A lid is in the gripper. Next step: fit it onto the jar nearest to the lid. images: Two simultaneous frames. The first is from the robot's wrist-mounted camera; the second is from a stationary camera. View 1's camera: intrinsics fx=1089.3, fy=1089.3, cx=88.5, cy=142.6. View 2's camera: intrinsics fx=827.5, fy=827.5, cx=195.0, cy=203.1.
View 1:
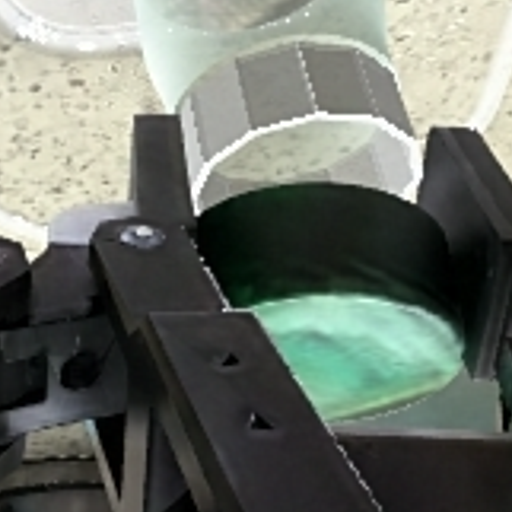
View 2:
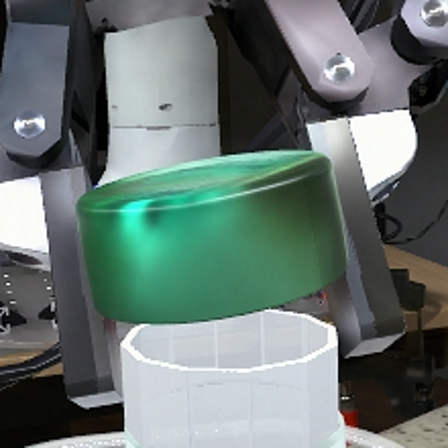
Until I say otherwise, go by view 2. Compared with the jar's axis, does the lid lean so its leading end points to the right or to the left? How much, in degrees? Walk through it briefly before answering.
Leading end at [220, 280]
10 mm back along its center line: [209, 220]
If it were straight, that would be at [217, 219]
The difference has a component of 8.4 px to the left
At about 6.3 px/mm, that's 8.4 / 6.3 = 1.3 mm
Its tail end leans asin(1.3 / 10) = 7° that way, so its leading end points to the right
Final answer: right, 7°
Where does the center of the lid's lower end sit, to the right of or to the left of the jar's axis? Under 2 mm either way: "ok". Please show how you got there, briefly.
Leading end at [220, 280], jar at [229, 336]
Gap along the axis ≈ 10.4 mm
Pushed straight on, it lands at [222, 343]
Its miss has a component of 7.7 px to the left
Scale that way ≈ 6.08 px/mm
Offset = 7.7 / 6.08 = 1.3 mm
Final answer: ok
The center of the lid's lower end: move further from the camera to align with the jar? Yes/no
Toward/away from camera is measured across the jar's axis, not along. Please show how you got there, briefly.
View 2: leading end at [220, 280], jar at [229, 336]
View 1: leading end at [305, 261], jar at [304, 189]
Let g be the gap along the axis, d the offset away from view 2's camera, and s the offset to the right in view 2
s ≈ -1.3 mm
In view 2 it looks 8.8 mm out along the axis: 0.96 g + 0.29 d = 8.8
In view 1 it looks 10.3 mm out along the axis: 0.83 g - 0.52 d + 0.22 s = 10.3
Solving: g = 10.3 mm, d = -3.9 mm
Final answer: yes
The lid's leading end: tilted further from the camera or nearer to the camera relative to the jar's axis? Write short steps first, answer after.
Leading end at [220, 280]
10 mm back along its center line: [209, 220]
If it were straight, that would be at [217, 219]
The difference has a component of 0.3 px nearer to the camera
At about 0.97 px/mm, that's 0.3 / 0.97 = 0.3 mm
Its tail end leans asin(0.3 / 10) = 2° that way, so its leading end points further from the camera
Final answer: further
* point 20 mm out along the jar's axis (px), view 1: [335, 303]
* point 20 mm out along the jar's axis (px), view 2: [225, 217]
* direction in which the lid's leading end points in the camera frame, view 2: [0.17, 0.97, 0.16]
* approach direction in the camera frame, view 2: [0.04, 0.99, 0.13]
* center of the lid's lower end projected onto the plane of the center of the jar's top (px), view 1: [290, 204]
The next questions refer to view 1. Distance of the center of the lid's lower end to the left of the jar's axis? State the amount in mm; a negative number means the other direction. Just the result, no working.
2.7
